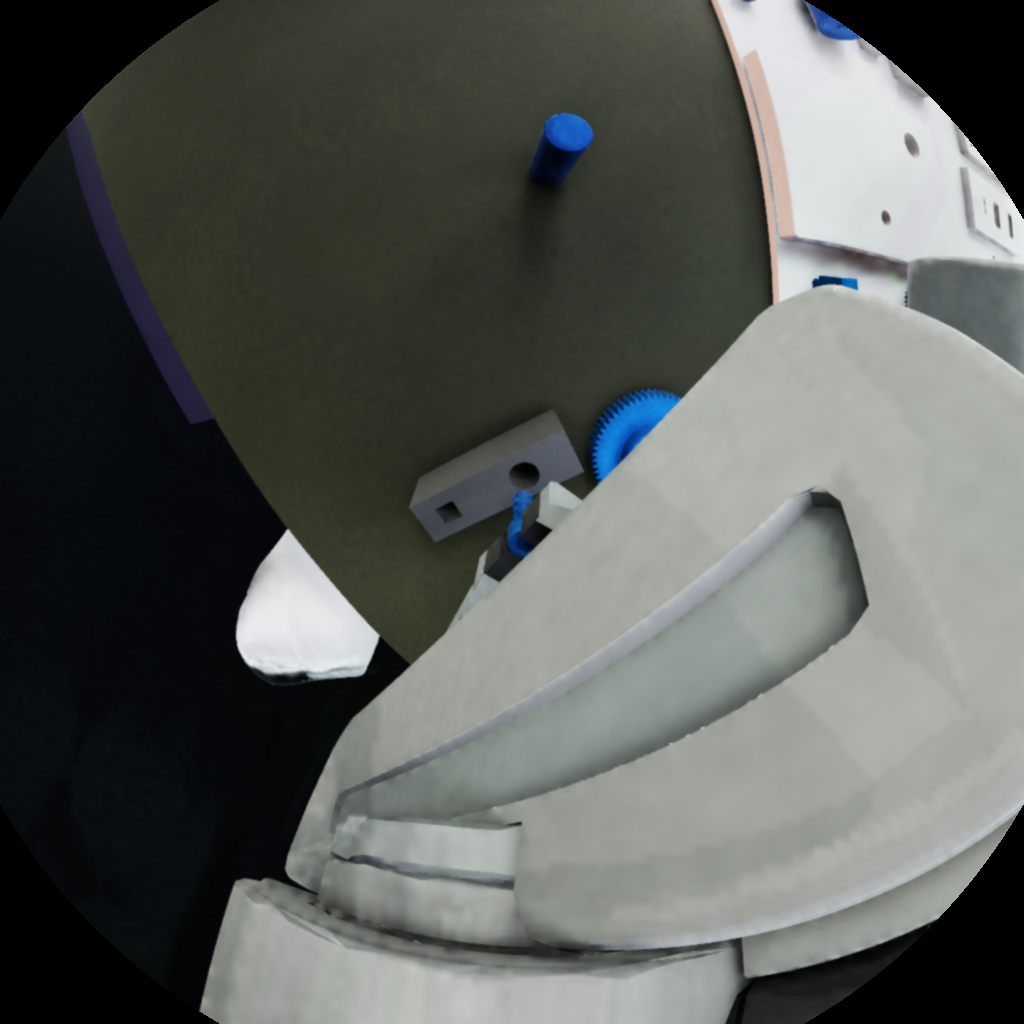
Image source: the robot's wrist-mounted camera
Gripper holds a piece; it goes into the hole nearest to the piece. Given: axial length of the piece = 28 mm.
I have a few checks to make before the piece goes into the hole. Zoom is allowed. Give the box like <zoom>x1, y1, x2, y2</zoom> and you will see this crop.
<zoom>480, 430, 580, 530</zoom>
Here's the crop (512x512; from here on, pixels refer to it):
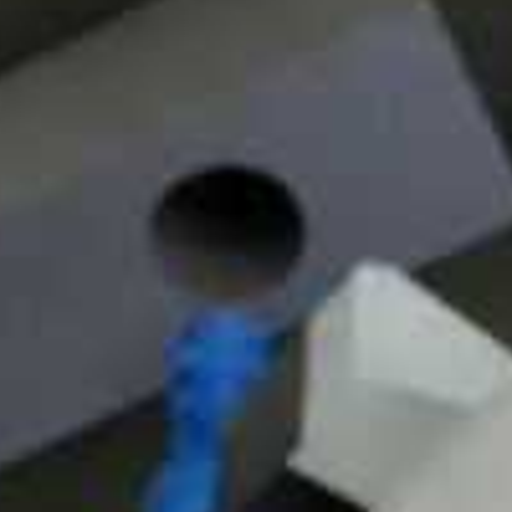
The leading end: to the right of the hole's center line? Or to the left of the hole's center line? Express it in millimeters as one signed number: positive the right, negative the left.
-2
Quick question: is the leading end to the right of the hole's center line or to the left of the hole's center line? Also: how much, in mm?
Left, 2 mm
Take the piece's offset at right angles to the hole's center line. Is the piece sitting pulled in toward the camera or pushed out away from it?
Pushed out away from the camera, 2 mm.
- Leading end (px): (223, 357)
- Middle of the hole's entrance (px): (226, 234)
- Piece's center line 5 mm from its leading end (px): (226, 393)
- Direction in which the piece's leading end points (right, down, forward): [-0.02, -0.55, 0.83]
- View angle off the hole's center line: 26°
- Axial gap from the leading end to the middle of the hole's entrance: 17 mm
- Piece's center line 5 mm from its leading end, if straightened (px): (228, 390)
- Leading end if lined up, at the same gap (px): (243, 335)
